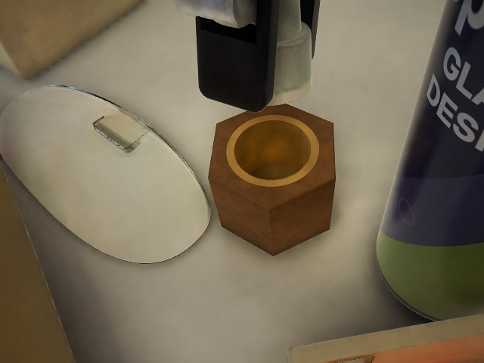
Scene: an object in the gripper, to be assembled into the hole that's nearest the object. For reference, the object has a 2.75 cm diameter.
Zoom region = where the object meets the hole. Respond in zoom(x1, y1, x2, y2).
zoom(120, 0, 340, 220)
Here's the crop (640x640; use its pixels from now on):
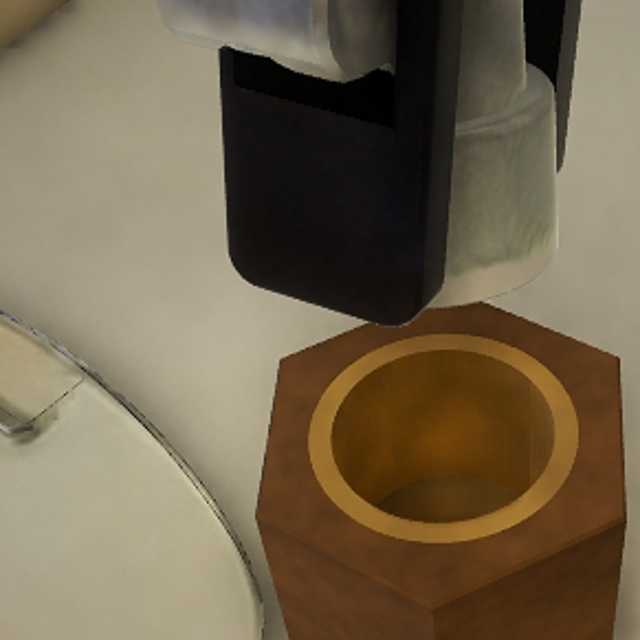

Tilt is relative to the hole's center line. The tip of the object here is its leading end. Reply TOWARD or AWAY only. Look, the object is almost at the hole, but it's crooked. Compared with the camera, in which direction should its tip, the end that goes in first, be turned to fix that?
AWAY

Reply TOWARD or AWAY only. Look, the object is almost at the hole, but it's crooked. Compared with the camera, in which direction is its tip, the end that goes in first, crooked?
TOWARD

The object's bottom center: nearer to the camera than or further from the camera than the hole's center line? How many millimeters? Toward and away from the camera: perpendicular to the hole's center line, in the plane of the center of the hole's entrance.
0 mm
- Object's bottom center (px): (431, 250)
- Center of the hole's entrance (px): (442, 431)
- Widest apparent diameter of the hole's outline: 224 px
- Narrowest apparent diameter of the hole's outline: 172 px
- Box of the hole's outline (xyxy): [331, 349, 555, 523]
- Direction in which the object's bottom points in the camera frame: [0.09, 0.79, 0.61]
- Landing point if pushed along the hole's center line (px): (444, 434)
